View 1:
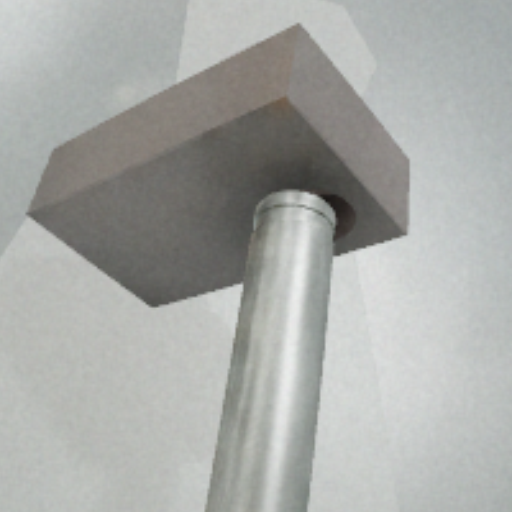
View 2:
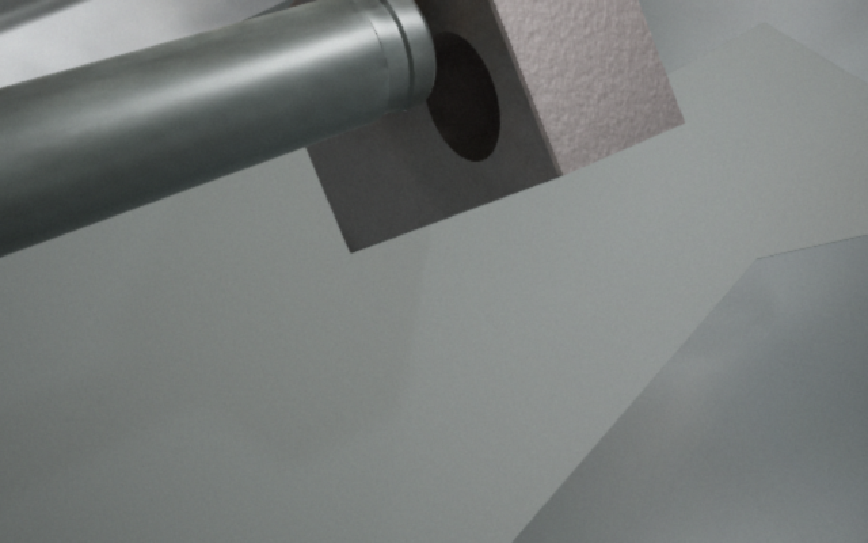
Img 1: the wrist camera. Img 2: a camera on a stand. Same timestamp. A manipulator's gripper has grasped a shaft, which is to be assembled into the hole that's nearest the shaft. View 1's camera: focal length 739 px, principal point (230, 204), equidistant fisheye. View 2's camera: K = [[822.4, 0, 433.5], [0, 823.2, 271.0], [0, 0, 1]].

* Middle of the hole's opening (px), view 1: (313, 216)
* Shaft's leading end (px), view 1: (295, 213)
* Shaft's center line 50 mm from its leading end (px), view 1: (271, 409)
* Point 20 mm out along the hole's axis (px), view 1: (305, 282)
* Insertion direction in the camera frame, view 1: [0.17, -0.78, 0.61]
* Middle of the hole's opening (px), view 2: (459, 98)
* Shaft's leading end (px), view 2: (403, 44)
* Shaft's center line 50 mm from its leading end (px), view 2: (84, 146)
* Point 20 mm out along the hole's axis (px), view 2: (354, 135)
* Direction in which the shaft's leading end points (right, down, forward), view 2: [0.81, -0.38, 0.44]
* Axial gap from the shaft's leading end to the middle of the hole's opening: 7.4 mm
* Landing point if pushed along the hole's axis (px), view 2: (441, 32)
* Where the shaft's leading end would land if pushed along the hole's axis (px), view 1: (299, 190)
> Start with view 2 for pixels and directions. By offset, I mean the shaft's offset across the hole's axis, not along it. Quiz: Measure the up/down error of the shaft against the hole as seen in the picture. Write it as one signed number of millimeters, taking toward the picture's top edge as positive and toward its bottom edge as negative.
+10.7 mm
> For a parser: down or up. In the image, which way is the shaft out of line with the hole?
up
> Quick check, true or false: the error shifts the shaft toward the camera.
True
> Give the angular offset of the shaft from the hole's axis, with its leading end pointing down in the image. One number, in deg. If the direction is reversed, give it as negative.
-1
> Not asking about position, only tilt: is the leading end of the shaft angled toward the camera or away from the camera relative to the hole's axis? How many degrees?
Away, 1 deg
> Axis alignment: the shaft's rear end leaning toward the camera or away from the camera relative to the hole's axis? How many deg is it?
Toward, 1 deg
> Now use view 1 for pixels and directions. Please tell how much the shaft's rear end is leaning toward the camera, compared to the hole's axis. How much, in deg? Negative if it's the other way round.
0
